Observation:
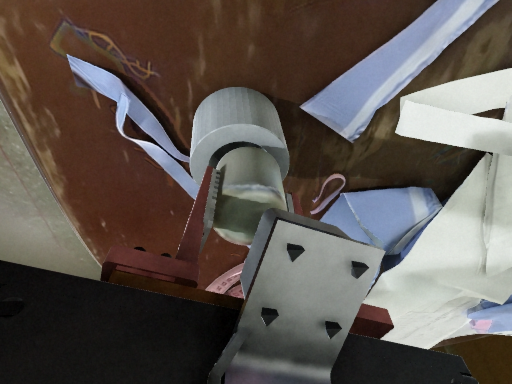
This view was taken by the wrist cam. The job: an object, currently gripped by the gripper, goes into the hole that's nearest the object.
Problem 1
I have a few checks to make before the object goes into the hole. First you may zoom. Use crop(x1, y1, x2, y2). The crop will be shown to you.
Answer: crop(180, 120, 350, 290)
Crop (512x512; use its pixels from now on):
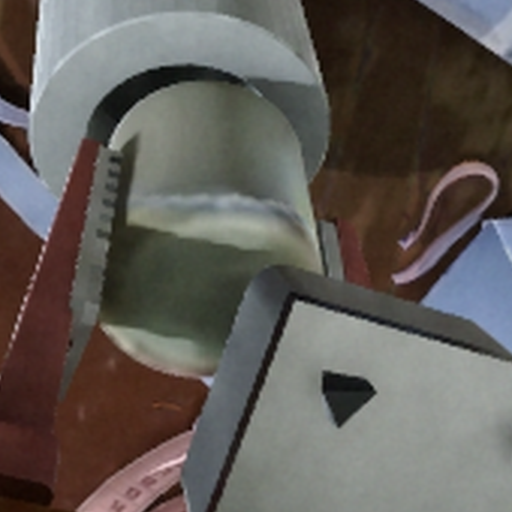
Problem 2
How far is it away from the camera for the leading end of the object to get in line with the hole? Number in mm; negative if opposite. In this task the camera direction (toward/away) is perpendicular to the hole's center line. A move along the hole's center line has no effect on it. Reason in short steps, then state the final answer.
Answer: Leading end at (204, 164), hole at (182, 143)
Gap along the axis ≈ 6.8 mm
Pushed straight in, it lands at (202, 142)
Its miss has a component of 0.9 px away from the camera
Scale that way ≈ 3.77 px/mm
Offset = 0.9 / 3.77 = 0.2 mm
=> -0.2
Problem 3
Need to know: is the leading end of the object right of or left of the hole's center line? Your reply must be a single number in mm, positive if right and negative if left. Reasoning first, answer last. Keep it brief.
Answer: Leading end at (204, 164), hole at (182, 143)
Gap along the axis ≈ 6.8 mm
Pushed straight in, it lands at (202, 142)
Its miss has a component of 20.0 px right
Scale that way ≈ 4.94 px/mm
Offset = 20.0 / 4.94 = 4.0 mm
=> 4.0
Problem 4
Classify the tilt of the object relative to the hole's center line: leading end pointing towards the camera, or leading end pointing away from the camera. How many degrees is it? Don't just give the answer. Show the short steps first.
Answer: If it were straight, the object would be seen about 42° from end-on
It's seen about 31° from end-on
Its tail end leans 42 - 31 = 11° towards the camera, so its leading end points away from the camera
=> 11° away
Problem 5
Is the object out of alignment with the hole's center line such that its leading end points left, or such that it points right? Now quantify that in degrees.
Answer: 3° right
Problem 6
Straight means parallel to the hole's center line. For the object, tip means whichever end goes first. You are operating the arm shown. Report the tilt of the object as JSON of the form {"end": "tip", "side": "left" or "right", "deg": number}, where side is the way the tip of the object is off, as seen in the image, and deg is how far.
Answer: {"end": "tip", "side": "right", "deg": 3}
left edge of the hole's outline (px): (86, 153)
